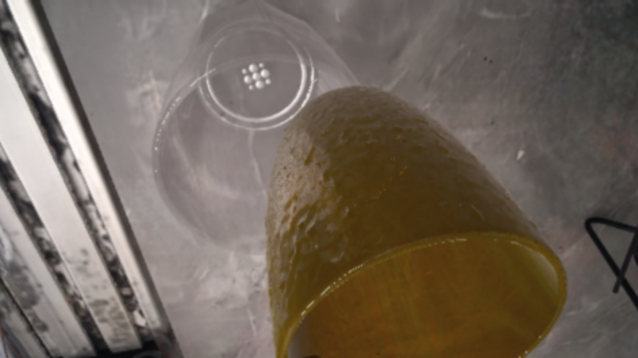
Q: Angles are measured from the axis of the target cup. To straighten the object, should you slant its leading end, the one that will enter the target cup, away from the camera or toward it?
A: away
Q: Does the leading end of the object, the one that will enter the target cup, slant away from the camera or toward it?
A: toward
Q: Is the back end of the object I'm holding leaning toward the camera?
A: No.
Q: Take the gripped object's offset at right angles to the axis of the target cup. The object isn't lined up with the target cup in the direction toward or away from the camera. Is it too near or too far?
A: Too near
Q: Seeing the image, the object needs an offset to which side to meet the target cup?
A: The left
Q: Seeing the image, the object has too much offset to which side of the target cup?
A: The right
